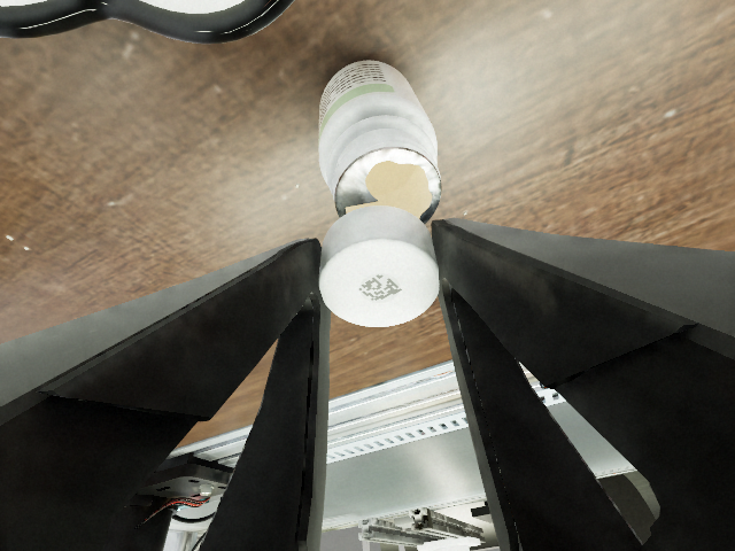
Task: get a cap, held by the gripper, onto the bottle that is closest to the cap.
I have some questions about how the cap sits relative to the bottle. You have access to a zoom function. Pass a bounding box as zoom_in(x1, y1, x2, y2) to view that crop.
zoom_in(220, 90, 510, 380)
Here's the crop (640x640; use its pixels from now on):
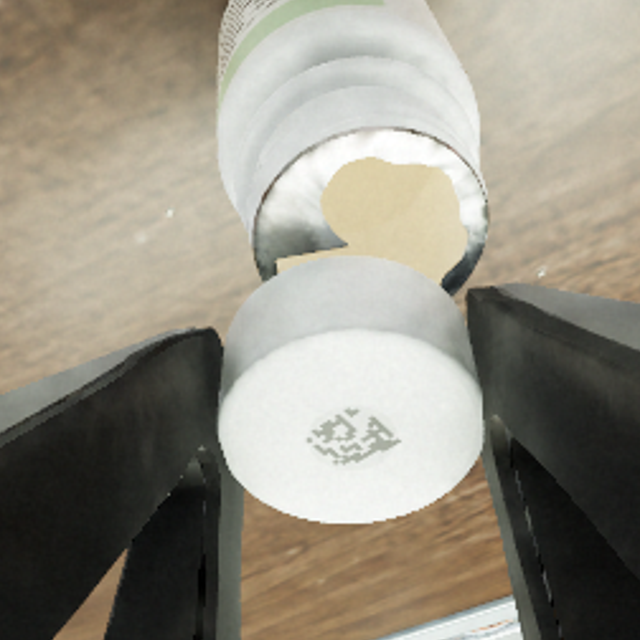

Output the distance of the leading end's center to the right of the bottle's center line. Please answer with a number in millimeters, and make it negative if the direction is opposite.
-4.7

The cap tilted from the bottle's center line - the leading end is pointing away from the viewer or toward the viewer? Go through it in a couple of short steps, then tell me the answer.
If it were straight, the cap would be seen about 43° from end-on
It's seen about 38° from end-on
Its rear end leans 43 - 38 = 5° toward the viewer, so its leading end points away from the viewer
Answer: away

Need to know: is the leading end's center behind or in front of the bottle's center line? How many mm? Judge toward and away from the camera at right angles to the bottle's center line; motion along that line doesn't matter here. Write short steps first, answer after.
Leading end at x=347, y=361, bottle at x=371, y=243
Gap along the axis ≈ 2.3 mm
Pushed straight on, it lands at x=344, y=347
Its miss has a component of 95.2 px away from the viewer
Scale that way ≈ 7.82 px/mm
Offset = 95.2 / 7.82 = 12.2 mm
Answer: behind, 12.2 mm

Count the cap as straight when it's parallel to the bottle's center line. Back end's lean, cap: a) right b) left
b

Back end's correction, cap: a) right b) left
a
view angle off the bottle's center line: 35°
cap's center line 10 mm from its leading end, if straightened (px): x=359, y=432
